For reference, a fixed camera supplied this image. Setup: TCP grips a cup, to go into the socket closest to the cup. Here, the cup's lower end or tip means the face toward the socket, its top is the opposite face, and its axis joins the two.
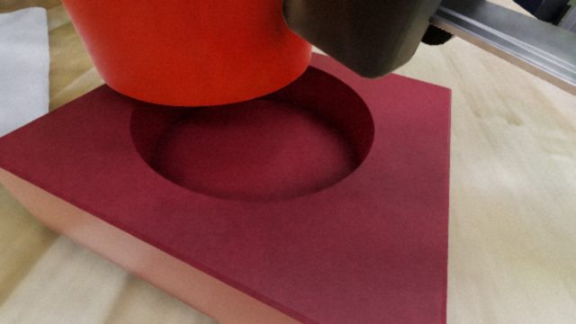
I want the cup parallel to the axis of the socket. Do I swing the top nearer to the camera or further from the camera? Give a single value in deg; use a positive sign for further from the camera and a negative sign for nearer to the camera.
-3

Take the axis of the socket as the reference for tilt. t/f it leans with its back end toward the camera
false

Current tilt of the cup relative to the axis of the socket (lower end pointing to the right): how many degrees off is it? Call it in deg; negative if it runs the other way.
3

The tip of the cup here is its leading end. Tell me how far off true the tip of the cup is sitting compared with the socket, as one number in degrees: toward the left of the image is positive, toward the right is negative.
-3°

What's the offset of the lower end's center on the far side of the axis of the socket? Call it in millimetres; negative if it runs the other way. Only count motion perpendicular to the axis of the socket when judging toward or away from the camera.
25.5

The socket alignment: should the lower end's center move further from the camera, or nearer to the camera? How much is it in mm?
Nearer, 25.5 mm
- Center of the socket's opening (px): (258, 107)
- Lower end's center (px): (211, 55)
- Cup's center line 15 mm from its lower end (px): (204, 9)
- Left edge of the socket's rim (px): (132, 110)
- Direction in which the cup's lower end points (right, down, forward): [-0.03, 0.73, 0.68]
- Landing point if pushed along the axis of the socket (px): (213, 69)
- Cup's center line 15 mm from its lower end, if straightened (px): (206, 9)
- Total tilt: 4°
